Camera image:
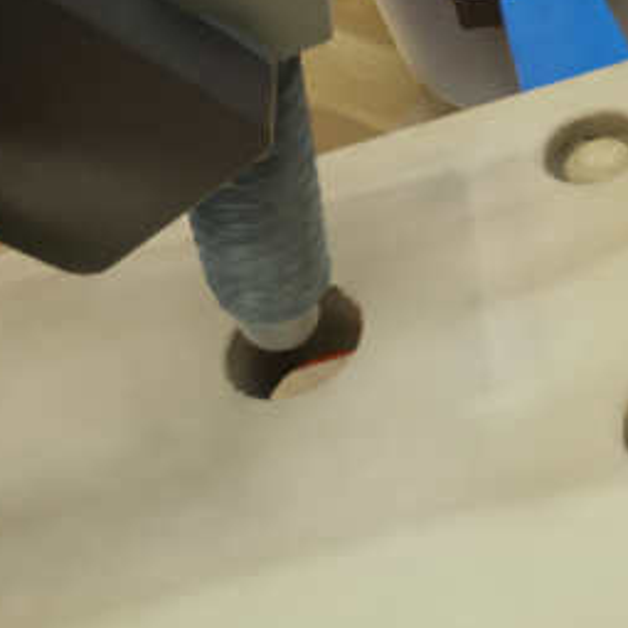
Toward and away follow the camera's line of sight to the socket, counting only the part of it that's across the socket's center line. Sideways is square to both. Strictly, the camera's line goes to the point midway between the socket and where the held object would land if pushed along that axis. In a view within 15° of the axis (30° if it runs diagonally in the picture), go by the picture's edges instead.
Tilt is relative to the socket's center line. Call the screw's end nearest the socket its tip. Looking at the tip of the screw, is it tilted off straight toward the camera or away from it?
Away

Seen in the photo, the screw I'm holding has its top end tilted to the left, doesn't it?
No

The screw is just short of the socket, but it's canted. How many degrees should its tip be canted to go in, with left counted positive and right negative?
-10°

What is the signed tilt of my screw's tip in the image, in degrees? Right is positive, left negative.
-10°
